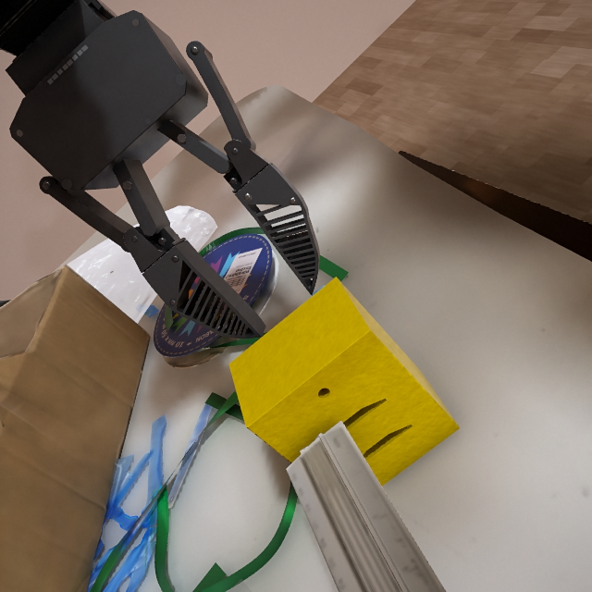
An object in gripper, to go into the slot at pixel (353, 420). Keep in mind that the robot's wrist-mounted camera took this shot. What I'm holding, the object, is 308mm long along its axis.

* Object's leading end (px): [312, 444]
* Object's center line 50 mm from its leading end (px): [354, 526]
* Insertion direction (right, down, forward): [-0.24, -0.48, 0.84]
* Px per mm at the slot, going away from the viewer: 1.7
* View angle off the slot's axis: 45°
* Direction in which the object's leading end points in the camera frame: [-0.28, -0.39, 0.88]
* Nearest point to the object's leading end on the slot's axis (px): [357, 428]
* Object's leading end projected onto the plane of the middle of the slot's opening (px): [309, 435]
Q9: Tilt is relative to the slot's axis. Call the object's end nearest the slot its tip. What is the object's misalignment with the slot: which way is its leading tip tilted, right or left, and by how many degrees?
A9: Left, 4 degrees
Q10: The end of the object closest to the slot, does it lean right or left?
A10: It leans left.
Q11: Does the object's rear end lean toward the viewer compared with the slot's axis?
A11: Yes
